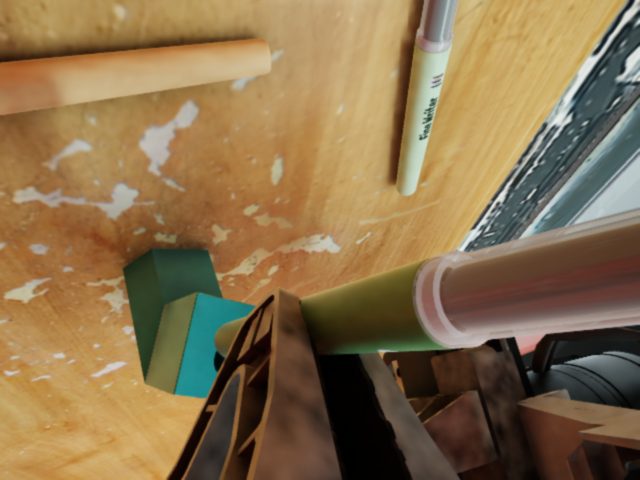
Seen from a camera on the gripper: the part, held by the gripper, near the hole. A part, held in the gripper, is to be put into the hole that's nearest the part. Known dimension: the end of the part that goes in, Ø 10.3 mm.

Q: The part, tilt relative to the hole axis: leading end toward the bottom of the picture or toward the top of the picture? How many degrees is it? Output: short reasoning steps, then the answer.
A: Leading end at (230, 340)
50 mm back along its center line: (328, 322)
If it were straight, that would be at (324, 335)
The difference has a component of 13.4 px toward the top of the picture
At about 5.8 px/mm, that's 13.4 / 5.8 = 2.3 mm
Its back end leans asin(2.3 / 50) = 3° that way, so its leading end points toward the bottom of the picture
Final answer: 3° down

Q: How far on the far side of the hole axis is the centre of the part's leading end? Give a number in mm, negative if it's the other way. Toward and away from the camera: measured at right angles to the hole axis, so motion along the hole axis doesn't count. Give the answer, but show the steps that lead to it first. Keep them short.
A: Leading end at (230, 340), hole at (232, 360)
Gap along the axis ≈ 14.8 mm
Pushed straight in, it lands at (213, 341)
Its miss has a component of 20.6 px to the near side
Scale that way ≈ 3.27 px/mm
Offset = 20.6 / 3.27 = 6.3 mm
Final answer: -6.3

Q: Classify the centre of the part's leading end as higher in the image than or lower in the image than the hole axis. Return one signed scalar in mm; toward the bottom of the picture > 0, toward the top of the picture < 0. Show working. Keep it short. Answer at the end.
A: Leading end at (230, 340), hole at (232, 360)
Gap along the axis ≈ 14.8 mm
Pushed straight in, it lands at (213, 341)
Its miss has a component of 18.8 px toward the top of the picture
Scale that way ≈ 3.48 px/mm
Offset = 18.8 / 3.48 = 5.4 mm
Final answer: -5.4

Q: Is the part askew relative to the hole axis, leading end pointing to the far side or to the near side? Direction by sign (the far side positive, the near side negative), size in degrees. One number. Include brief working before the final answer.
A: If it were straight, the part would be seen about 19° from end-on
It's seen about 20° from end-on
Its back end leans 20 - 19 = 1° to the far side, so its leading end points to the near side
Final answer: -1

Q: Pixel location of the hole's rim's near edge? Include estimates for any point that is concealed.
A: (213, 360)

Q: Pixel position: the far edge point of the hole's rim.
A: (251, 360)

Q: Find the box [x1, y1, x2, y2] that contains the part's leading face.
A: [212, 322, 246, 358]

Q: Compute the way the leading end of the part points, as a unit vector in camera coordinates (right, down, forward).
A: [-0.51, 0.24, 0.83]

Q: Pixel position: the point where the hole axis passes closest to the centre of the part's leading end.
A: (251, 361)

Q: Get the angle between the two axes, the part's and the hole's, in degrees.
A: 3
